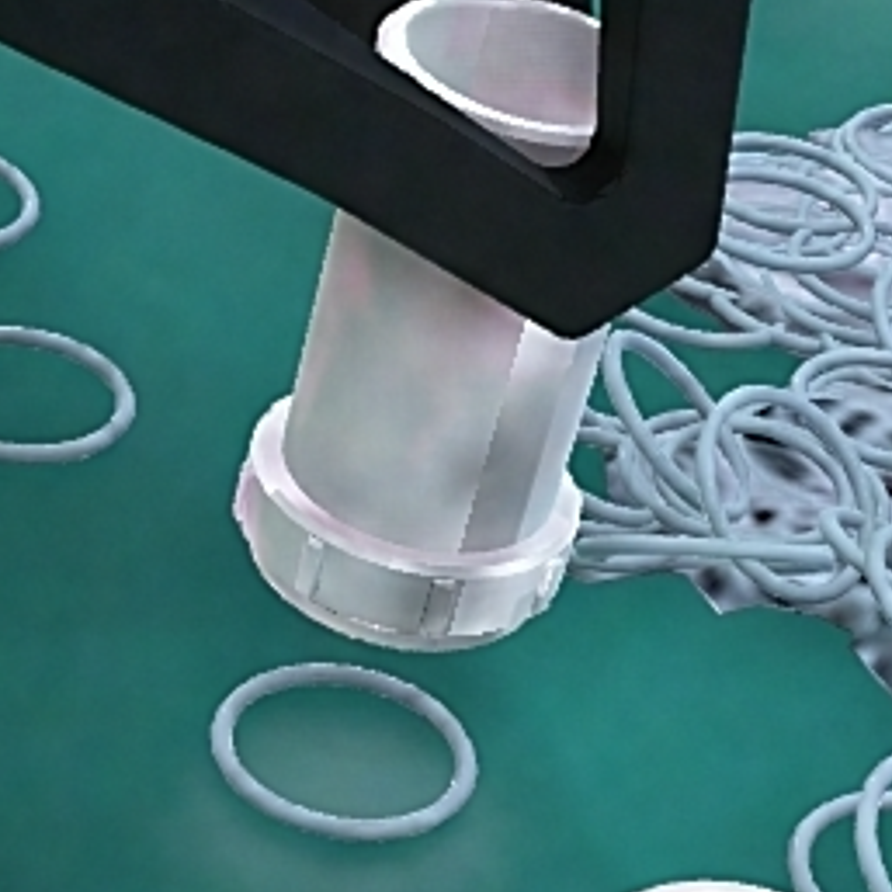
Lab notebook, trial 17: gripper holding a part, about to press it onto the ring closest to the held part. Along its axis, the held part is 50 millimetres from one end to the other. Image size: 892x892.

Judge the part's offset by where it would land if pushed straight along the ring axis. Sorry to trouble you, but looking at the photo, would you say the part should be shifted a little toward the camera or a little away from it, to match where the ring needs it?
toward

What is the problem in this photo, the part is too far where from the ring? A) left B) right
B

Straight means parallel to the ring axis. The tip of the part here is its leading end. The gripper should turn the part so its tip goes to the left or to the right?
So the tip goes to the right.

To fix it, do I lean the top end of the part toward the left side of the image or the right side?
Left side

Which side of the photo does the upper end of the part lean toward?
The right.
